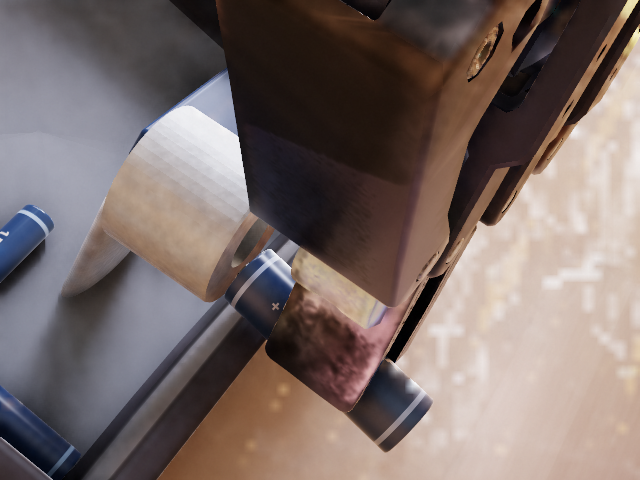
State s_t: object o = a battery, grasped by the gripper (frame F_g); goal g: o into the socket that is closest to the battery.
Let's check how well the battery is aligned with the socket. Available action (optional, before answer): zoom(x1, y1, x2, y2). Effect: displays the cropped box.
zoom(100, 100, 480, 480)
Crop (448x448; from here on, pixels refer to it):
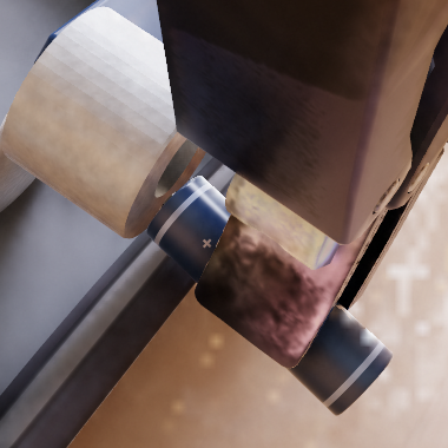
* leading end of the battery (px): (168, 200)
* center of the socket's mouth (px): (179, 163)
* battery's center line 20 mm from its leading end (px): (248, 275)
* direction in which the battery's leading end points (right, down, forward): [-0.73, -0.66, 0.18]
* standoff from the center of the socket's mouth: 3.4 mm
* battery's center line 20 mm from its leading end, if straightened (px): (259, 262)
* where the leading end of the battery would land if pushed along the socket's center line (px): (153, 190)
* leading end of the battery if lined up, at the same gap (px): (193, 174)

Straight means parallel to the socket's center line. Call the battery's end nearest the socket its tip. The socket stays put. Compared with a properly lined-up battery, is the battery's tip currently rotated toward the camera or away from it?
The tip is rotated 2° away from the camera.

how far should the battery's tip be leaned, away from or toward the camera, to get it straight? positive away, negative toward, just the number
-2°

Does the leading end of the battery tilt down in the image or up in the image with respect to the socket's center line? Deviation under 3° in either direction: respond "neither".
up

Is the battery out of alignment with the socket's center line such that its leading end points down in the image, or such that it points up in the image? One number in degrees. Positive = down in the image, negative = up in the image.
-9

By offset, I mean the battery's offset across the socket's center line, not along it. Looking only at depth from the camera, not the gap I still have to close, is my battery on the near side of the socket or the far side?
It's on the near side.

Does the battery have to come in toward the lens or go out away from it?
out
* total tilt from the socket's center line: 9°
